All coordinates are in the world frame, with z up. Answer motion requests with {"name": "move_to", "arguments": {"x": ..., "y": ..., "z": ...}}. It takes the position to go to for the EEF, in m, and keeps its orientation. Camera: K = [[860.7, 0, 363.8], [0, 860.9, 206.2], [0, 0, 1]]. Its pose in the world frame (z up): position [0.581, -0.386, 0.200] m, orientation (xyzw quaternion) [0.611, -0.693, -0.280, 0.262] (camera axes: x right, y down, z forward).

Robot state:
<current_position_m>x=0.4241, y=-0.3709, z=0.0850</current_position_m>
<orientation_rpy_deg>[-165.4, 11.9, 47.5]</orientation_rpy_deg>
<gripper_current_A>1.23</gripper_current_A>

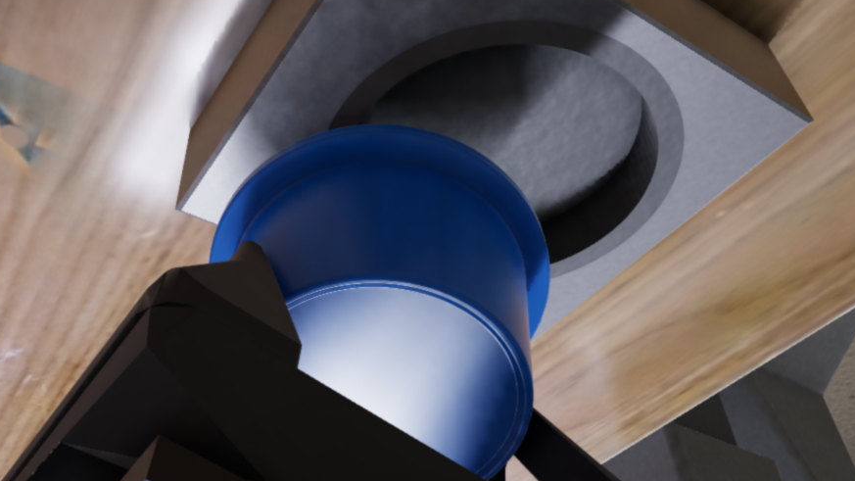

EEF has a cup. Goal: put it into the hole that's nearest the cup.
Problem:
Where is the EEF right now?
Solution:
x=0.4241, y=-0.3709, z=0.0850
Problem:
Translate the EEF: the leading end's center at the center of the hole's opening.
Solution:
{"name": "move_to", "arguments": {"x": 0.4253, "y": -0.4042, "z": 0.0547}}
